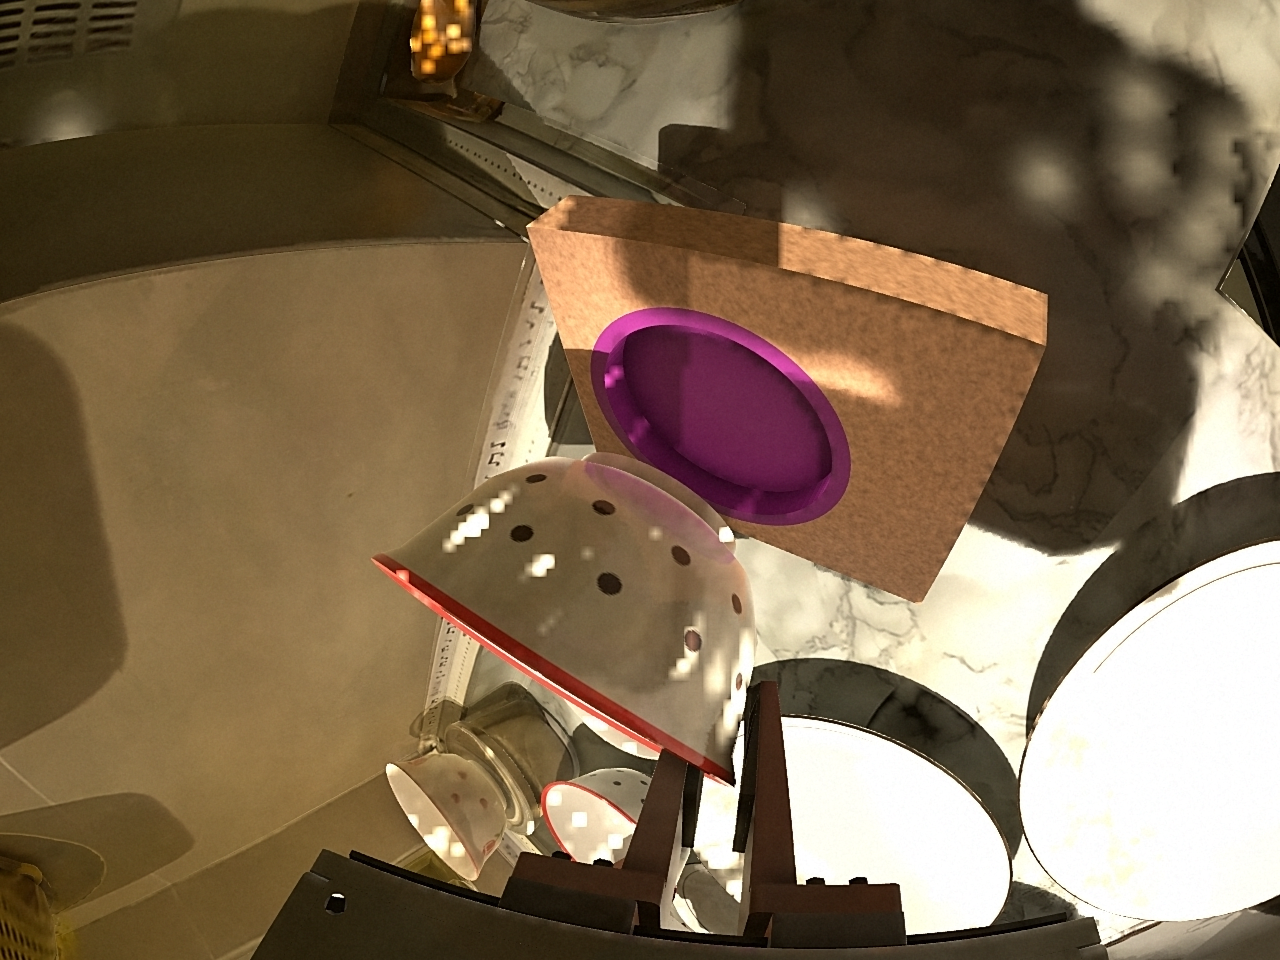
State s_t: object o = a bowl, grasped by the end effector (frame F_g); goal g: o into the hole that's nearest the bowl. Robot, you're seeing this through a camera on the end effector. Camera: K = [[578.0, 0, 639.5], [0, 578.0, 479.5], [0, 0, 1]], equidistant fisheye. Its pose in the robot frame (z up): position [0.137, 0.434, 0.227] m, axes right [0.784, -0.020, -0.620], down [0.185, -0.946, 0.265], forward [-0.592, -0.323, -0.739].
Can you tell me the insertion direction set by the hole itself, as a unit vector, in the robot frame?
[0.00, 0.52, -0.85]
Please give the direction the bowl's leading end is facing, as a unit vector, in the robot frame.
[0.02, 0.59, -0.81]
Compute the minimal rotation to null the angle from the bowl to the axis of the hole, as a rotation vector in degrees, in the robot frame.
[-5, 1, 1]
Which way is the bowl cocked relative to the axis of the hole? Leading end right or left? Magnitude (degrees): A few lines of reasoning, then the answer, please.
Leading end at (655, 511)
50 mm back along its center line: (565, 653)
If it were straight, that would be at (560, 648)
The difference has a component of 6.8 px right
At about 3.67 px/mm, that's 6.8 / 3.67 = 1.9 mm
Its back end leans asin(1.9 / 50) = 2° that way, so its leading end points left
=> Left, 2°
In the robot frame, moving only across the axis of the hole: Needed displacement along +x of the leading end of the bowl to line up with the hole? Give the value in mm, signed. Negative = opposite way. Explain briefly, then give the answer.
Move right ≈ 0.3 mm, along [0.78, -0.53, -0.32]
Move to the far side ≈ -15.6 mm, along [-0.62, -0.67, -0.41]
x: 0.3 × 0.78 + -15.6 × -0.62 = 9.9 mm
=> 9.9
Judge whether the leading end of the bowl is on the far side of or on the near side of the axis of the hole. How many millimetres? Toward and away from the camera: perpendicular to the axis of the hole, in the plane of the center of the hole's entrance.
Far side, 15.6 mm
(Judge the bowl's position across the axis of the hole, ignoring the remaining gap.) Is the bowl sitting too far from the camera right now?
Yes
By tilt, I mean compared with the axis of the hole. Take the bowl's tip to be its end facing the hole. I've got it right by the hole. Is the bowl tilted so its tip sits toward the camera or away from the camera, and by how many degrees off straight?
Tip toward the camera, 5°
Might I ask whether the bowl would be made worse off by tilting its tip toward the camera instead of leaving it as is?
Yes
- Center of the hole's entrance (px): (711, 430)
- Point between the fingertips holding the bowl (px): (727, 715)
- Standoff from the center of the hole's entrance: 25.0 mm
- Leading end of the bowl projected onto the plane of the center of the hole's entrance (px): (694, 453)
